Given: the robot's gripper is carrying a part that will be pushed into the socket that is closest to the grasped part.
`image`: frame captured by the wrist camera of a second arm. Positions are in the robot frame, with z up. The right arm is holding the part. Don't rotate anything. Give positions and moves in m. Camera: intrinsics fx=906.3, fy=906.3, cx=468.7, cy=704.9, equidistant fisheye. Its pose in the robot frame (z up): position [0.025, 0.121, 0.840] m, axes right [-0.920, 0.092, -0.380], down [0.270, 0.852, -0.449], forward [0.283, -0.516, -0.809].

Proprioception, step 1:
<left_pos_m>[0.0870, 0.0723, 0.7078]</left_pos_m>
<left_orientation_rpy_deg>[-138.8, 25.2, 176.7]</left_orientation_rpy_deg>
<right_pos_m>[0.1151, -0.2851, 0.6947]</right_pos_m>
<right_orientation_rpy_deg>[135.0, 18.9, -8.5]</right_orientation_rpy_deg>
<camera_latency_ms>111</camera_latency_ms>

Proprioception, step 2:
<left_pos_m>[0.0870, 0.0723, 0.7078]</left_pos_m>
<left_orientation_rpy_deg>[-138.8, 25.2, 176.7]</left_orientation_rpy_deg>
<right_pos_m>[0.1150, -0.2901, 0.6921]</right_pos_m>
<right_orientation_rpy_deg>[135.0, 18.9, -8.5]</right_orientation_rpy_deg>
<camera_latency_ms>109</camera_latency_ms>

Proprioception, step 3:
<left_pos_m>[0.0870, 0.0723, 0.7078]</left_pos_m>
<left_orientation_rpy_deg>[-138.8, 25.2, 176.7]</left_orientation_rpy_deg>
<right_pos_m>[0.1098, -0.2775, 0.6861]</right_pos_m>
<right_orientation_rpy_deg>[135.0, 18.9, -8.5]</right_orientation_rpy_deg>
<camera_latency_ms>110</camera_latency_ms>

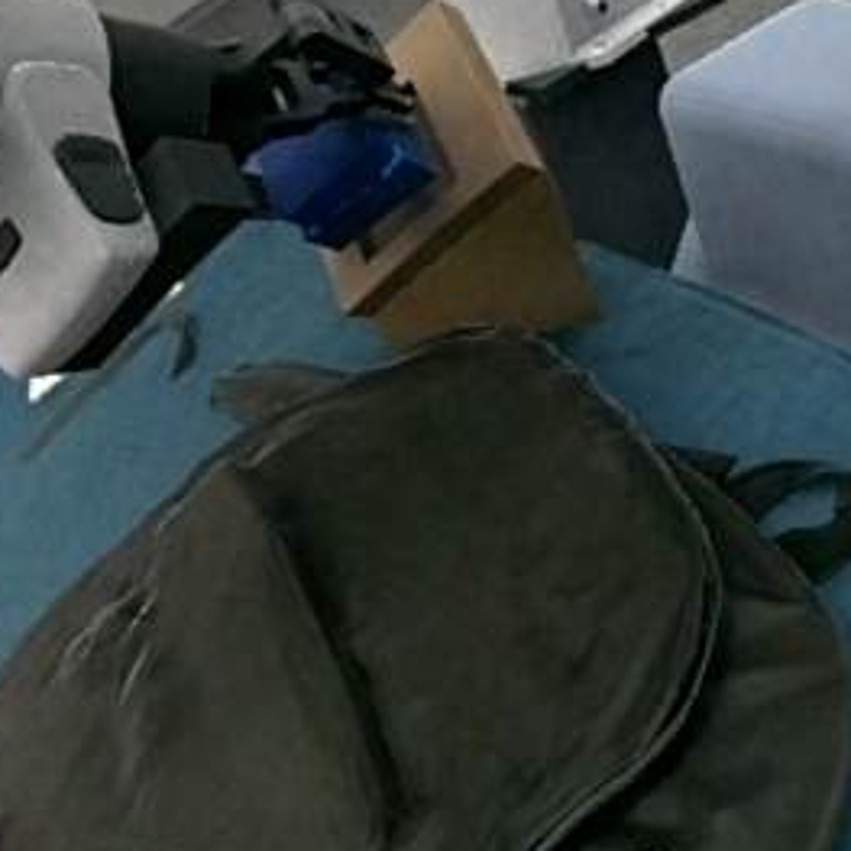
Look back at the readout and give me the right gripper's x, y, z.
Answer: [0.1098, -0.2775, 0.6861]

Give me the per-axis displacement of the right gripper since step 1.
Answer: [-0.0053, 0.0076, -0.0086]

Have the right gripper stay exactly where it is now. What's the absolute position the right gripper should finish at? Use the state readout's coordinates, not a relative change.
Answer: [0.1098, -0.2775, 0.6861]
